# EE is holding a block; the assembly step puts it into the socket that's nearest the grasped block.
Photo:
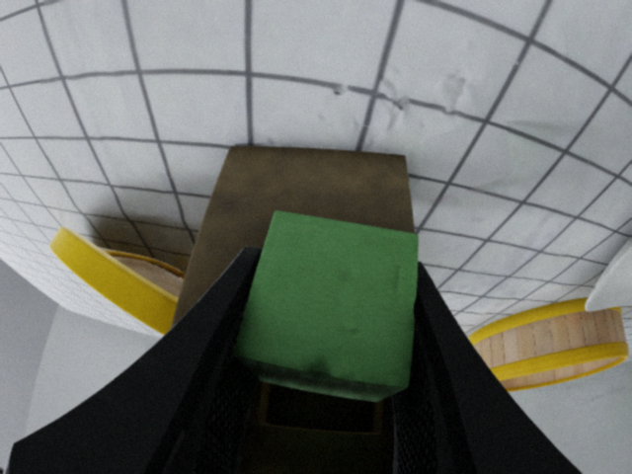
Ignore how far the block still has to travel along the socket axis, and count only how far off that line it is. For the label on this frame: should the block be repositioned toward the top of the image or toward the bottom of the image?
Bottom

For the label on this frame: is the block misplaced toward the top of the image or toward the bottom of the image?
Top

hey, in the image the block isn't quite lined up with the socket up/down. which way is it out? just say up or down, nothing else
up

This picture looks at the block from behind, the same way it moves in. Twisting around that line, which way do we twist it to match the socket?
Counterclockwise.

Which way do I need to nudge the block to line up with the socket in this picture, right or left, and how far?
Left, 2 mm

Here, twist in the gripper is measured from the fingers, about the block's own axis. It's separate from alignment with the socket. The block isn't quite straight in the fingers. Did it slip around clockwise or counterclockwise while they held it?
It slipped around clockwise, 5.0 degrees.

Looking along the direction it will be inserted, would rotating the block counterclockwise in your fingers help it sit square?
Yes

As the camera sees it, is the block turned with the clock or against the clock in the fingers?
with
